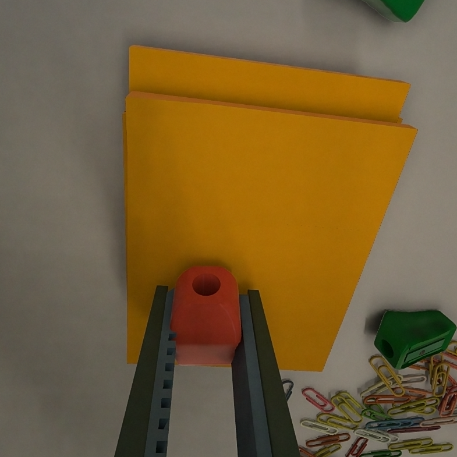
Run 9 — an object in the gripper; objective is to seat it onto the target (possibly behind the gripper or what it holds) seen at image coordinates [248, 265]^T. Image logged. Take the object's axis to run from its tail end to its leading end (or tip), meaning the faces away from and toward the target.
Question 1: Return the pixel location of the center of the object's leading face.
[206, 304]
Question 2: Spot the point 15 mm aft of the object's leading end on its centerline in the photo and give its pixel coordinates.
[205, 349]
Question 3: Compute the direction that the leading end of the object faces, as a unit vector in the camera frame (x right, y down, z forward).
[-0.03, -0.50, 0.86]
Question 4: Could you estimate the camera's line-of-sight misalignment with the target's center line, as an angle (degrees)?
42 deg
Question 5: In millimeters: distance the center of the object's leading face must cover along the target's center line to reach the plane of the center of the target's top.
3.6 mm
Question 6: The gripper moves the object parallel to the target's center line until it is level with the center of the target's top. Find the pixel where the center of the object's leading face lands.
[206, 296]
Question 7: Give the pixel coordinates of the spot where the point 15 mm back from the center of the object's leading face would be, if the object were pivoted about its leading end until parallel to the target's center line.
[205, 346]
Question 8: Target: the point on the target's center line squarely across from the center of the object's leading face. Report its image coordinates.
[249, 273]
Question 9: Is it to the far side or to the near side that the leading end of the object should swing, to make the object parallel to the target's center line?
far side
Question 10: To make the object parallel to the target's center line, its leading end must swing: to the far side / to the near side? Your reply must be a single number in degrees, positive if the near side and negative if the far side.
-4
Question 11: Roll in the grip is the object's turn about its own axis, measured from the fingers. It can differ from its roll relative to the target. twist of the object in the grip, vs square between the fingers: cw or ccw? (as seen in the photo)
ccw
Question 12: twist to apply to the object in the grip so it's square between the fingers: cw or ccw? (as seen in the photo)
cw
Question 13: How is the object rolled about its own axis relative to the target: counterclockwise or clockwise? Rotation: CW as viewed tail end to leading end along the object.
counterclockwise
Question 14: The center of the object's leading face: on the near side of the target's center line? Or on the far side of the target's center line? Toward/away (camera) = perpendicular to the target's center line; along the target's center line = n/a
far side
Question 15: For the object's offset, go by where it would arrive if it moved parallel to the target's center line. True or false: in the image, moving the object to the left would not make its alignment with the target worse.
False
